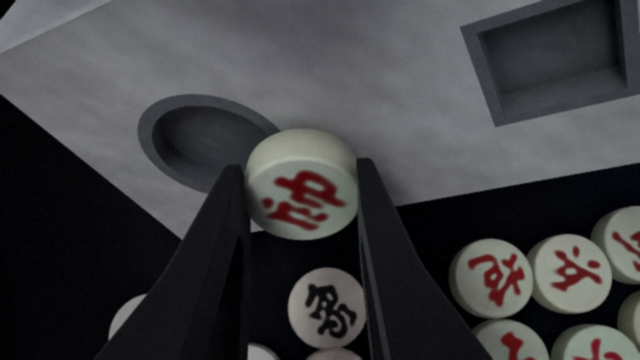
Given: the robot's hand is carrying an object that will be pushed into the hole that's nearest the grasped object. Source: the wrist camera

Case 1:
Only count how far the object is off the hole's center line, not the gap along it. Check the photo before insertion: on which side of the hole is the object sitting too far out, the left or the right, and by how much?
The right, 21.0 mm

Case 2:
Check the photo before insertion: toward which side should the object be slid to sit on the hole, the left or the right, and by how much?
The left, 21.0 mm

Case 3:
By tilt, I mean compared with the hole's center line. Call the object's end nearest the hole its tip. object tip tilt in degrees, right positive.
-5

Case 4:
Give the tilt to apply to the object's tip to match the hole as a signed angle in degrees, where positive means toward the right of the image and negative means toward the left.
+5°

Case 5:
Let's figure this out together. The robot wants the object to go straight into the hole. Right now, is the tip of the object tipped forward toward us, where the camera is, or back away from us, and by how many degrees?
Back away from us, 11 degrees.
